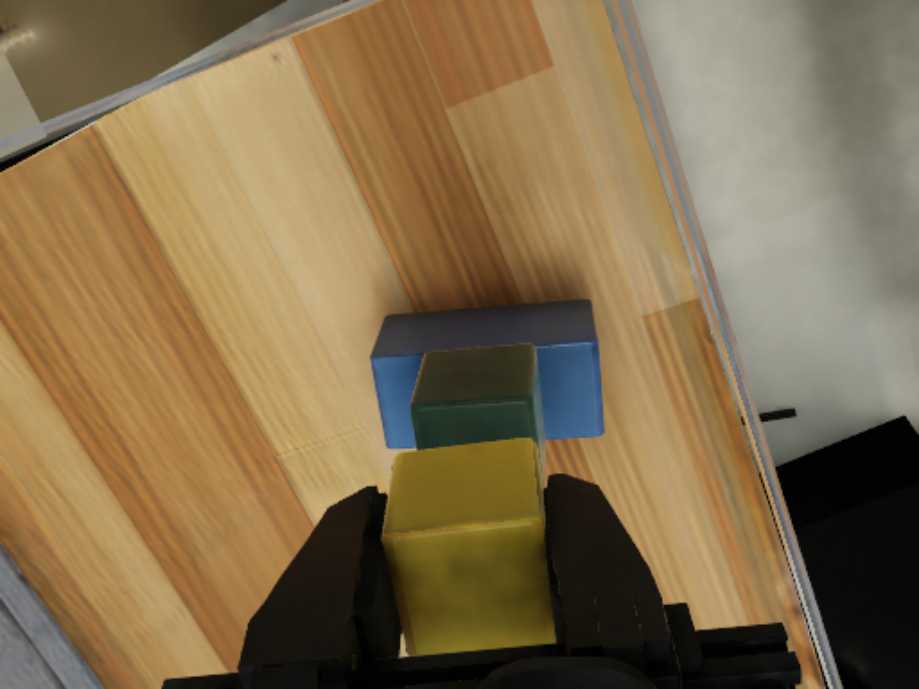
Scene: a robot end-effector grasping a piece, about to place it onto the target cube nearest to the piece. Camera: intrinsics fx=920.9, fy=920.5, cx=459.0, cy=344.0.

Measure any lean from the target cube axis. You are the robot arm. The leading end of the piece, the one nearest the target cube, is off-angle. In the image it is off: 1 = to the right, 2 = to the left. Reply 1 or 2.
2
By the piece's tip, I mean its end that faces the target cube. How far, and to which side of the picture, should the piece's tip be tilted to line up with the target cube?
4° to the right
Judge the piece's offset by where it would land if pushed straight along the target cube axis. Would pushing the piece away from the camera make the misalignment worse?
No
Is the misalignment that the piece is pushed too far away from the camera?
No
